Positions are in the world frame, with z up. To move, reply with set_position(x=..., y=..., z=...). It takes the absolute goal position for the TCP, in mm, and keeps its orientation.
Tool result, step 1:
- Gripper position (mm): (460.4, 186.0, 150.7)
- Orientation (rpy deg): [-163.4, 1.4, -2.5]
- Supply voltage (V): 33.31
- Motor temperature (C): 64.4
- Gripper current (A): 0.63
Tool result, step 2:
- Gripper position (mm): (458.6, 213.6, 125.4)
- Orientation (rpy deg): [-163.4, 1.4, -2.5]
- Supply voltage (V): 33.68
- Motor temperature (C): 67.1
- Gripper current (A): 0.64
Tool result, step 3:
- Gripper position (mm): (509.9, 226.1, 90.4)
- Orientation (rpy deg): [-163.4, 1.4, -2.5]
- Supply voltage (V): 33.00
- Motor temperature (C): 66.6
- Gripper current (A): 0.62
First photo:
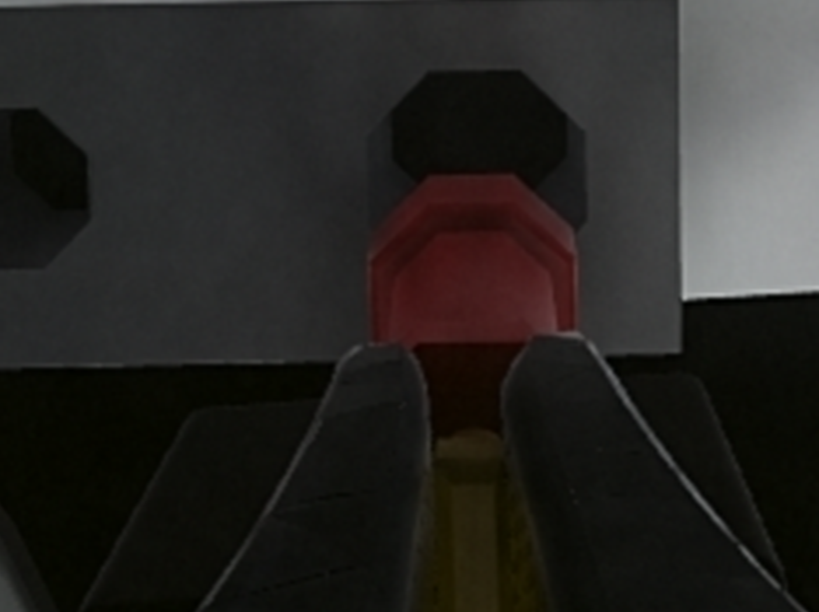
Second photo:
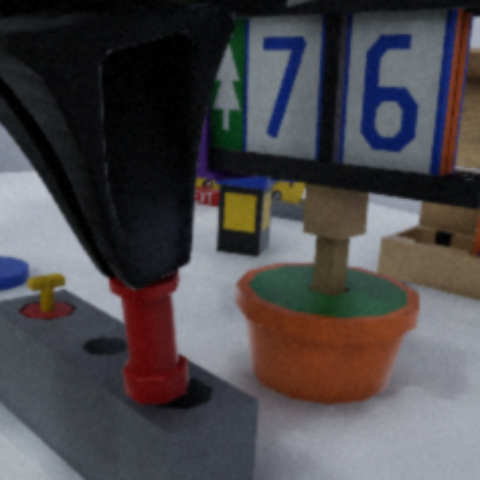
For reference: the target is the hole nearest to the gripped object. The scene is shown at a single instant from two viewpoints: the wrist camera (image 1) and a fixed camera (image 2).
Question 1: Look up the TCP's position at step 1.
(460.4, 186.0, 150.7)
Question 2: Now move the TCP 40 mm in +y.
set_position(x=509.9, y=266.1, z=90.4)
